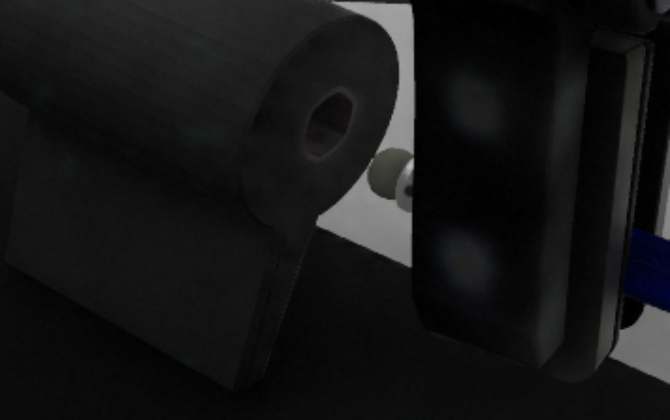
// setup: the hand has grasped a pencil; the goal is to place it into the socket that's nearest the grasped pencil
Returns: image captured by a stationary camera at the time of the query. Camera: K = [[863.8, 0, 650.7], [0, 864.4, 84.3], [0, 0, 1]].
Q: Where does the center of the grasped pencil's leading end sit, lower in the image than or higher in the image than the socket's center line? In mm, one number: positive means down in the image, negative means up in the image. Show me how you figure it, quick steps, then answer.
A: Leading end at (374, 166), socket at (329, 124)
Gap along the axis ≈ 6.5 mm
Pushed straight in, it lands at (330, 145)
Its miss has a component of 19.2 px down in the image
Scale that way ≈ 8.51 px/mm
Offset = 19.2 / 8.51 = 2.3 mm
=> 2.3
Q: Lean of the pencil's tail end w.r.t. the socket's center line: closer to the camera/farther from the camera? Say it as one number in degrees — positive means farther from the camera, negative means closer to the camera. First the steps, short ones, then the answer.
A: If it were straight, the pencil would be seen about 62° from end-on
It's seen about 59° from end-on
Its tail end leans 62 - 59 = 3° closer to the camera, so its leading end points farther from the camera
=> -3
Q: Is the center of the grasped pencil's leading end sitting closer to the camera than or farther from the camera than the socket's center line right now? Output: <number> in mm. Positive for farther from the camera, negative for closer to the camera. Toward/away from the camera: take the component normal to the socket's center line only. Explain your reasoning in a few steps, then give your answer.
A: Leading end at (374, 166), socket at (329, 124)
Gap along the axis ≈ 6.5 mm
Pushed straight in, it lands at (330, 145)
Its miss has a component of 10.9 px farther from the camera
Scale that way ≈ 4.54 px/mm
Offset = 10.9 / 4.54 = 2.4 mm
=> 2.4
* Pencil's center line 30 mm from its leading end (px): (600, 250)
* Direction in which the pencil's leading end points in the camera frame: [-0.92, -0.28, 0.28]
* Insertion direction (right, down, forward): [-0.90, -0.36, 0.24]
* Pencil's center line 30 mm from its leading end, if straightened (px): (596, 269)
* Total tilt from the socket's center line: 5 deg
